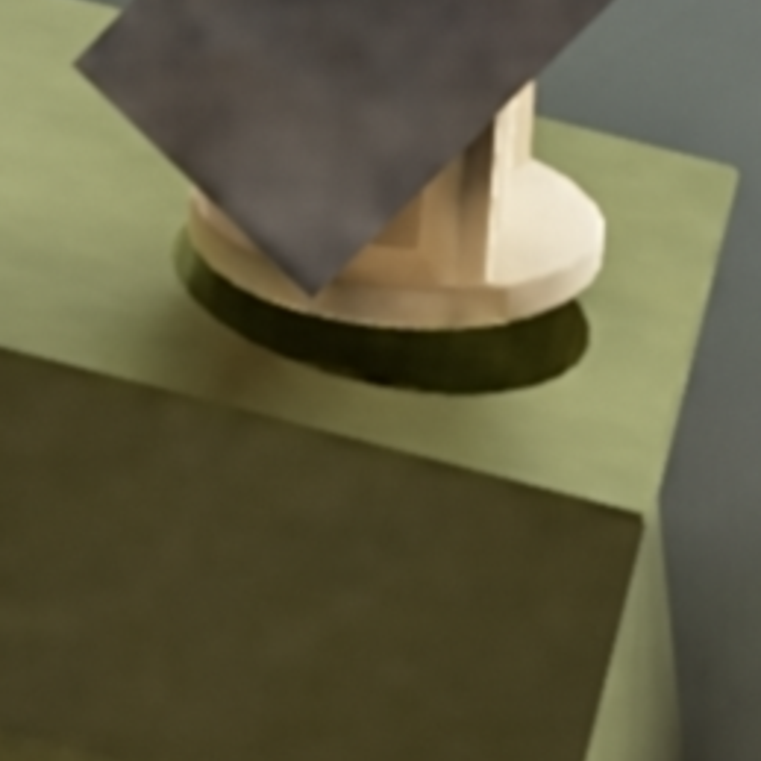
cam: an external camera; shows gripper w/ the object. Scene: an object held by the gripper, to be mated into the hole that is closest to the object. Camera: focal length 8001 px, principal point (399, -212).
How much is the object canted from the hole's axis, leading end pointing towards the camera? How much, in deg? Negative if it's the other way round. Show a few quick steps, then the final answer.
Leading end at (393, 245)
10 mm back along its center line: (408, 85)
If it were straight, that would be at (430, 90)
The difference has a component of 1.6 px farther from the camera
At about 6.97 px/mm, that's 1.6 / 6.97 = 0.2 mm
Its tail end leans asin(0.2 / 10) = 1° that way, so its leading end points closer to the camera
So: 1
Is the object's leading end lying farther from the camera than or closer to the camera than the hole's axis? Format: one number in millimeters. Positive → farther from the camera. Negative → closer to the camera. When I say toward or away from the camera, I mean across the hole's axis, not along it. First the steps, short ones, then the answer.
Leading end at (393, 245), hole at (381, 292)
Gap along the axis ≈ 4.8 mm
Pushed straight in, it lands at (376, 319)
Its miss has a component of 27.6 px closer to the camera
Scale that way ≈ 7.31 px/mm
Offset = 27.6 / 7.31 = 3.8 mm
So: -3.8
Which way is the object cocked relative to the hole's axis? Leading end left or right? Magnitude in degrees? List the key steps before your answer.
Leading end at (393, 245)
10 mm back along its center line: (408, 85)
If it were straight, that would be at (430, 90)
The difference has a component of 22.8 px left
At about 17.52 px/mm, that's 22.8 / 17.52 = 1.3 mm
Its tail end leans asin(1.3 / 10) = 7° that way, so its leading end points right
So: 7 degrees right
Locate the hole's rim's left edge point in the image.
(172, 242)
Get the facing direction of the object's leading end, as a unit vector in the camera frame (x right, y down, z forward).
[-0.08, 0.94, 0.34]
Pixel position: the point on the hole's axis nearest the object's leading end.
(398, 219)
